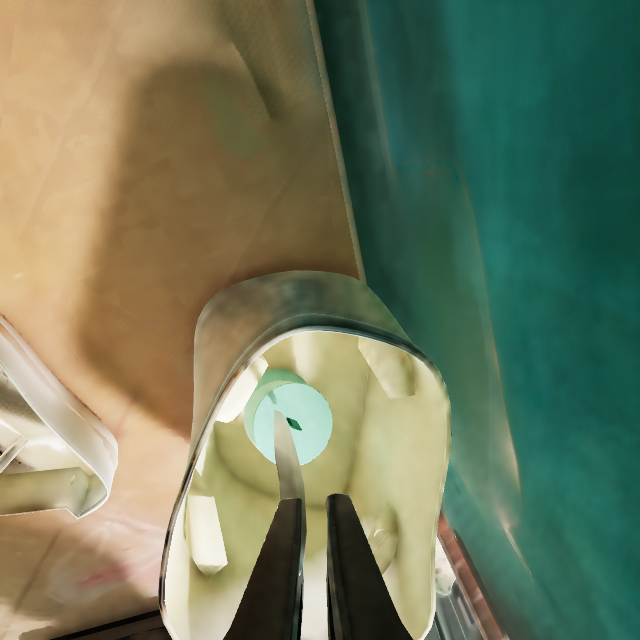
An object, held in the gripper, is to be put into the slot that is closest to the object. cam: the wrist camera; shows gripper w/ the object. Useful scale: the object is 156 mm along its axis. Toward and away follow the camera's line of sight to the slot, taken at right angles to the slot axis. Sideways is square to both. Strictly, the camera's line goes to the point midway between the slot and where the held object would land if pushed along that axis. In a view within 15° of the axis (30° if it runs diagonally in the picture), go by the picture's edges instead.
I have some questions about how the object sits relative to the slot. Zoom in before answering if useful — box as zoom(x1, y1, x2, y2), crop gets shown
zoom(230, 350, 330, 450)
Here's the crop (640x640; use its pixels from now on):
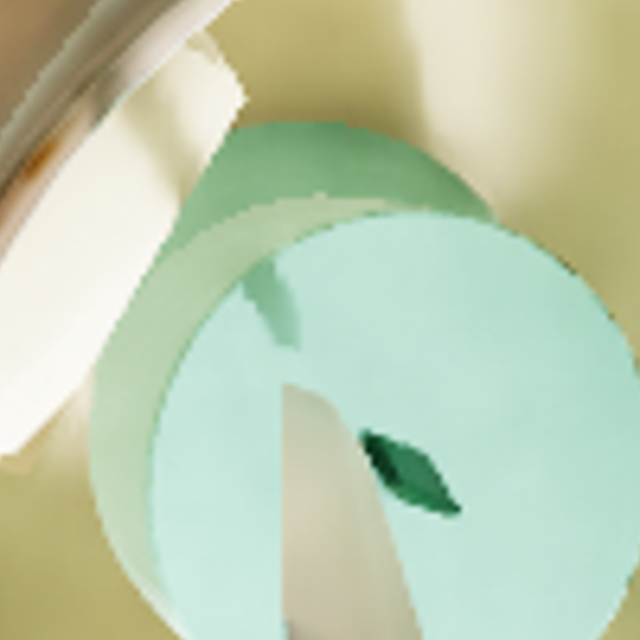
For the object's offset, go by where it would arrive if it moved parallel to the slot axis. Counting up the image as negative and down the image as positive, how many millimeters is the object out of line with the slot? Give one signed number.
-1.7 mm
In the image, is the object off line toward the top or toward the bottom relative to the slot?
Toward the top
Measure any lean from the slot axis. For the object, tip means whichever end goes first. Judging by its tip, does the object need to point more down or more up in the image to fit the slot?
down
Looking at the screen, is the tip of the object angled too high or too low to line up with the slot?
Too high
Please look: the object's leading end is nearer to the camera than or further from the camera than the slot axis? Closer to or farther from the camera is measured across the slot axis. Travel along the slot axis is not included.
nearer
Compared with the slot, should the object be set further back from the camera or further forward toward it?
Further back
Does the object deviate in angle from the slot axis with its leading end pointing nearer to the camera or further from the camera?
further
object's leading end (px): [320, 407]
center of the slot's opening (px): [409, 475]
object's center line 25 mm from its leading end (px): [327, 461]
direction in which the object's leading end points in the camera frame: [-0.12, 0.06, 0.99]
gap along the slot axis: 3.4 mm
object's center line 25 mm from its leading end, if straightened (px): [394, 443]
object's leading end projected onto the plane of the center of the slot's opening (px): [311, 402]
